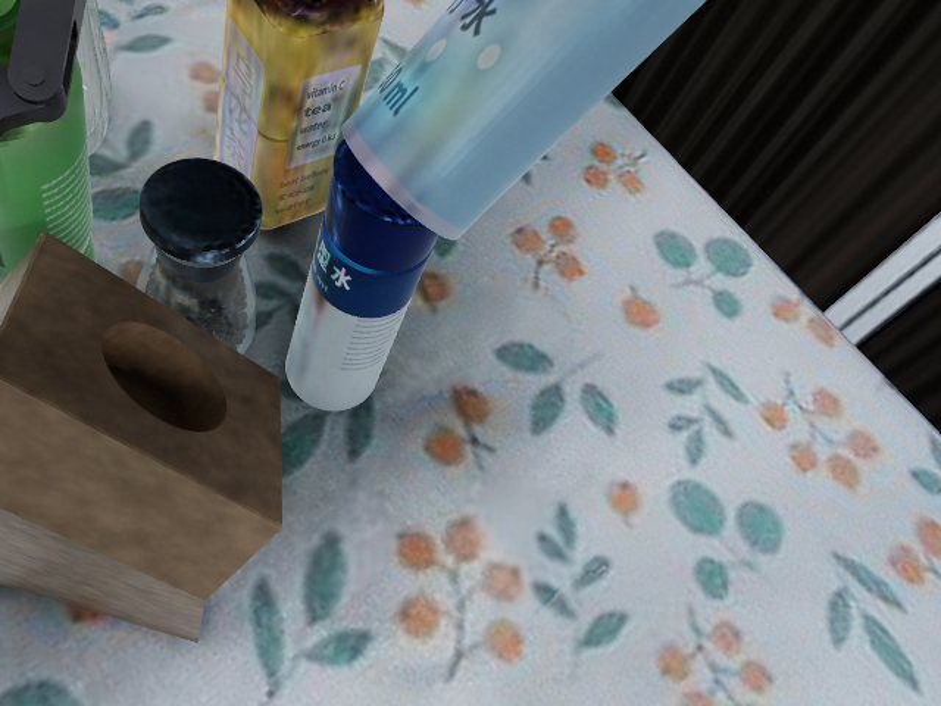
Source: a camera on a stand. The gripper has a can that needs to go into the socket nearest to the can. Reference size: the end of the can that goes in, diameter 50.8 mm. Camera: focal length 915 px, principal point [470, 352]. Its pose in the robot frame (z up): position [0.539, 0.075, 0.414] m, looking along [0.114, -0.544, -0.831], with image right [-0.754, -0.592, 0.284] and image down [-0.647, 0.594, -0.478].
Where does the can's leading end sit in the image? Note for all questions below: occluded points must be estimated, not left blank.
[401, 182]
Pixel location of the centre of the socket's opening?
[167, 375]
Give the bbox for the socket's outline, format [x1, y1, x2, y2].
[102, 321, 226, 431]
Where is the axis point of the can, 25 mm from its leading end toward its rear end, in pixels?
[456, 125]
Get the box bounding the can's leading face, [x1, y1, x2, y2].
[340, 123, 458, 240]
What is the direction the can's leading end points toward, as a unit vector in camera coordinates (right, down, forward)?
[-0.70, 0.65, 0.29]
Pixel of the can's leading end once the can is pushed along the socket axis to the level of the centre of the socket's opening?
[179, 416]
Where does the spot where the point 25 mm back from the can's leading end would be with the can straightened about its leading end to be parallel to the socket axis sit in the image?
[456, 125]
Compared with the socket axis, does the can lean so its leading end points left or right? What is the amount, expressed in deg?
0°
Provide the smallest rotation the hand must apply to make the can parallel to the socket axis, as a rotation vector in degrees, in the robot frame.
[0, 0, 0]
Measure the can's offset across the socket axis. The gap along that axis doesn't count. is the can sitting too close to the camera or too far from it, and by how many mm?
too close to the camera, 15.9 mm
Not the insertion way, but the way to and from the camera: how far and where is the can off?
15.9 mm too close to the camera
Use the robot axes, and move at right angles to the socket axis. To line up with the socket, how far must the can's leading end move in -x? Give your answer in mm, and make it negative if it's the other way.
-16.8
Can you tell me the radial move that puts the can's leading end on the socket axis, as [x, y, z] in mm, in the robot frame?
[16.8, -10.2, -5.7]
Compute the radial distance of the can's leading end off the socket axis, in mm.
20.5 mm
